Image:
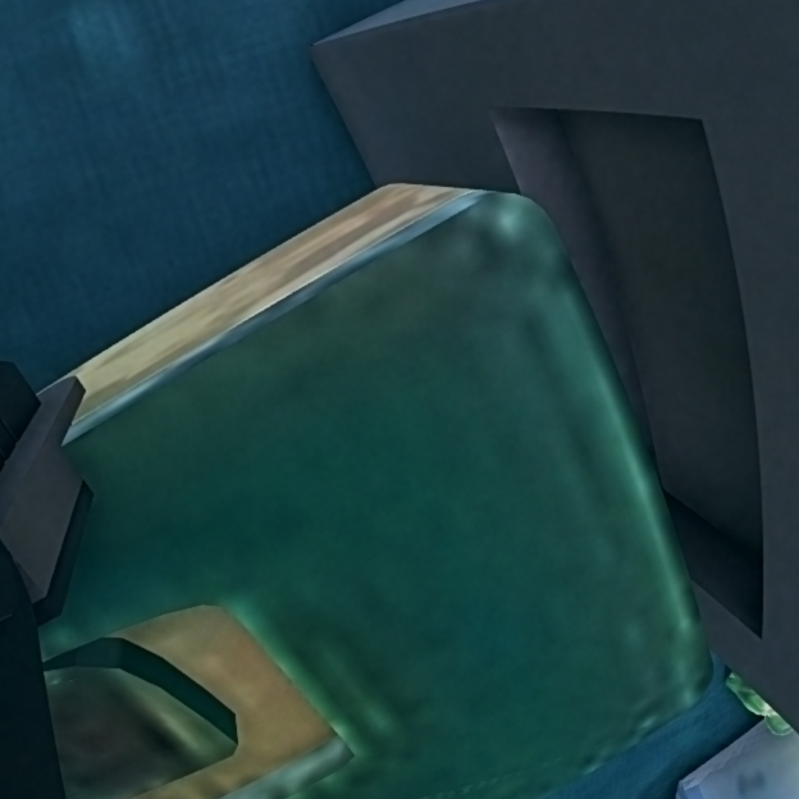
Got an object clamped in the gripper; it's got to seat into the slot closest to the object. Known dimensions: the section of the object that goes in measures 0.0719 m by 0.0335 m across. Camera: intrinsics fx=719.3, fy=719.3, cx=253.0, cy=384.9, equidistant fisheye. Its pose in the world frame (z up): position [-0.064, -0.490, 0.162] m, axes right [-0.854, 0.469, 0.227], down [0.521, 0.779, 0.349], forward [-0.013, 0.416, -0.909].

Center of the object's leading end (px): (586, 435)
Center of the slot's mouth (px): (655, 391)
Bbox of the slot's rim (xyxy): [486, 106, 762, 640]
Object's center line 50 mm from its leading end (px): (238, 651)
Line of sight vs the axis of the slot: 63°
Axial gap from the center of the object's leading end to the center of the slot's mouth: 0.0115 m
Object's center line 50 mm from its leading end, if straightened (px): (231, 661)
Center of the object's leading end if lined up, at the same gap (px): (589, 441)
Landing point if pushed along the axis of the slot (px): (653, 386)
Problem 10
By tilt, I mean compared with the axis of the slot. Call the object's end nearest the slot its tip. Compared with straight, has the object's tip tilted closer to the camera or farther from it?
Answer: Closer to the camera.
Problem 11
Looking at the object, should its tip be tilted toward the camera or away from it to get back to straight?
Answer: away
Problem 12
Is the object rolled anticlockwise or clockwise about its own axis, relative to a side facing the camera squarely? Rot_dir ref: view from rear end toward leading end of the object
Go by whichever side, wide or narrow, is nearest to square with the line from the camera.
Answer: Clockwise
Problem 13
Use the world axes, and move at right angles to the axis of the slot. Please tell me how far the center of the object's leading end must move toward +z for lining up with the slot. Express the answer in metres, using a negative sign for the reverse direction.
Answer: 0.0003
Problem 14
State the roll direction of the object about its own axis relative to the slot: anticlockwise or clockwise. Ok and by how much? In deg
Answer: Anticlockwise, 8°
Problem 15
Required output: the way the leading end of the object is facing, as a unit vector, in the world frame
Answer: [-0.99, -0.06, 0.08]
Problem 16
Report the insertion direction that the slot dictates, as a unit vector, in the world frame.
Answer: [-1.00, 0.00, 0.00]
